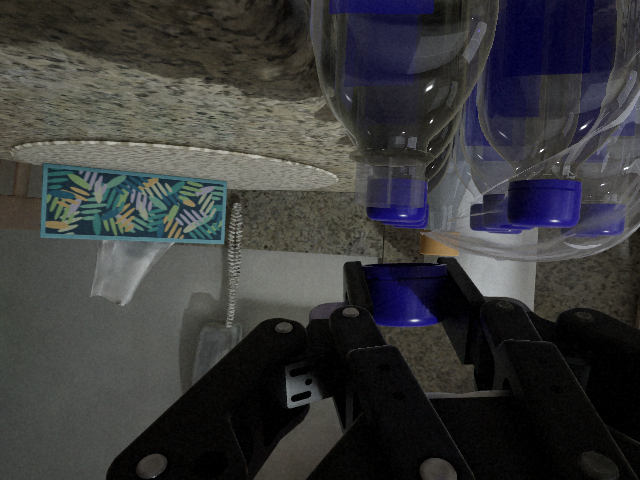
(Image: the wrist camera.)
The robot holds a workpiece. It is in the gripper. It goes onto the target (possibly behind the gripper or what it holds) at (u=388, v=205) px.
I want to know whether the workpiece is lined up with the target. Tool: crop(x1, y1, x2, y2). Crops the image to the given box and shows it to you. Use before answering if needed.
crop(330, 160, 510, 340)
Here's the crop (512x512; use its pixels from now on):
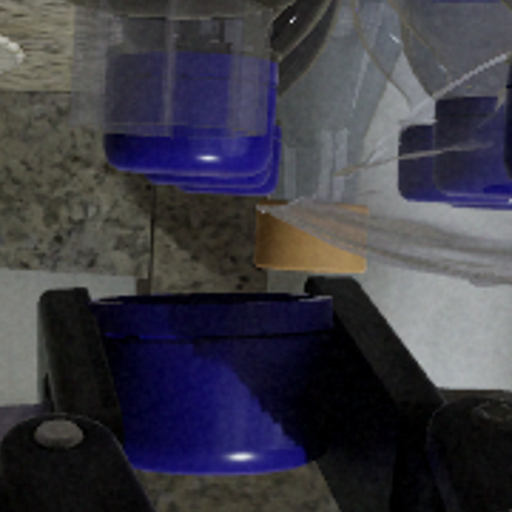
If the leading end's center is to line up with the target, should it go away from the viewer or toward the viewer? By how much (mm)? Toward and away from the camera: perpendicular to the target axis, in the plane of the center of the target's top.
Hard to tell from this view: probably between 4.0 mm toward and 18.0 mm away. A closer look or another angle would help.
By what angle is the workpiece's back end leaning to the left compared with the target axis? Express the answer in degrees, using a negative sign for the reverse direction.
-4
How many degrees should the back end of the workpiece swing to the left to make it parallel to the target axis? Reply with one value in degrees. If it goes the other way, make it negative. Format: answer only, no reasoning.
+4
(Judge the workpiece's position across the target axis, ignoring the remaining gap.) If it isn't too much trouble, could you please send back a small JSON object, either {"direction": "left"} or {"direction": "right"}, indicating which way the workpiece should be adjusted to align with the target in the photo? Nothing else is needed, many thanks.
{"direction": "left"}
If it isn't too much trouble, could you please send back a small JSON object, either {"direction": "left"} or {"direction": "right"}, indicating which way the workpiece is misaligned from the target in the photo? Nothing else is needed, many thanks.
{"direction": "right"}
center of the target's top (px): x=166, y=130
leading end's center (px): x=205, y=298
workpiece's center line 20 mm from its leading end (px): x=209, y=458
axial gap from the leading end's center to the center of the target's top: 21.4 mm
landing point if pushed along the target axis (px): x=215, y=127
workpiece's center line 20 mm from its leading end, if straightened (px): x=197, y=457
